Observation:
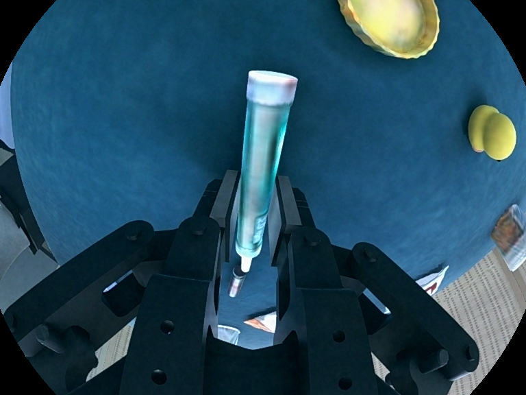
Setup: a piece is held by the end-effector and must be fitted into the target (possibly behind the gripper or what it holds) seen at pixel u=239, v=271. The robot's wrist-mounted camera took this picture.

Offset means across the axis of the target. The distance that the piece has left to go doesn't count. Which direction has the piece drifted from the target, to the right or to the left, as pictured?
It has drifted to the right.
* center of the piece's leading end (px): [245, 268]
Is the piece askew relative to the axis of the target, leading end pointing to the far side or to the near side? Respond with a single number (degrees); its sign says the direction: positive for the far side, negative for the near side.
6
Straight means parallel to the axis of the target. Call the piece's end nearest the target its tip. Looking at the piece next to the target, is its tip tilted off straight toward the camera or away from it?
Its tip is tilted off away from the camera.
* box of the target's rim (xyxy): [234, 266, 245, 276]
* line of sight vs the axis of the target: 30°
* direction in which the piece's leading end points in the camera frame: [-0.13, 0.72, 0.68]
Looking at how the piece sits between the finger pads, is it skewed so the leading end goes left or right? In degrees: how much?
0°
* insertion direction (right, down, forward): [-0.24, 0.76, 0.61]
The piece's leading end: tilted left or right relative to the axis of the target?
right
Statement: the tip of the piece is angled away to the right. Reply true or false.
true
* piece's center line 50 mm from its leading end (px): [250, 229]
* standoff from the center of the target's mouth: 5.5 mm
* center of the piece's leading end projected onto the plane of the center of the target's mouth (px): [244, 271]
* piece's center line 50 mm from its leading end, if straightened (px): [260, 225]
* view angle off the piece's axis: 26°
